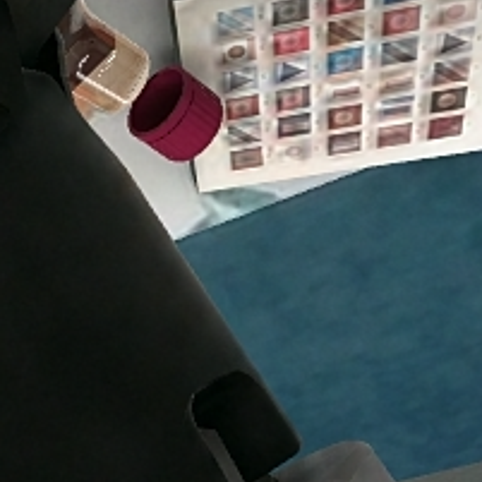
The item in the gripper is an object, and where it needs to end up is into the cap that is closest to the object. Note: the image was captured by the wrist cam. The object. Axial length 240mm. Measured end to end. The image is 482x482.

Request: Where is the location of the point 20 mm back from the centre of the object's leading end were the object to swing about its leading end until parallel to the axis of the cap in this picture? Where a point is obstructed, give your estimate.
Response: (78, 48)

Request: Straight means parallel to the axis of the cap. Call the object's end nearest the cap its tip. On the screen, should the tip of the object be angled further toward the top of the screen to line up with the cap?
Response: No

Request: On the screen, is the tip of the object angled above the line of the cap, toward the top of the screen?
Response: Yes

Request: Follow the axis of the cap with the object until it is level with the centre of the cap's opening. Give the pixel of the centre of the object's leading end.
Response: (165, 109)

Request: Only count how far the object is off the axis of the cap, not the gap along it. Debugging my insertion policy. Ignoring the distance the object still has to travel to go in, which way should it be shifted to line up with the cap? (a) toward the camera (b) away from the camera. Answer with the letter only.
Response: b

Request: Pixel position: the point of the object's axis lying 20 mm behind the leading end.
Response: (79, 54)

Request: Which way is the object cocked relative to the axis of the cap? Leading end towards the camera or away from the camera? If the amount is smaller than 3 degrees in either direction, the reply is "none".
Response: Away

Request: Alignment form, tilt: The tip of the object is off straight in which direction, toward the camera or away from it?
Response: The tip is off straight by 8° away from the camera.

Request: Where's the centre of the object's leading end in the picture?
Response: (122, 79)

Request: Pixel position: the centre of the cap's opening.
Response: (156, 100)

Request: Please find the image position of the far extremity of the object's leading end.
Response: (106, 68)
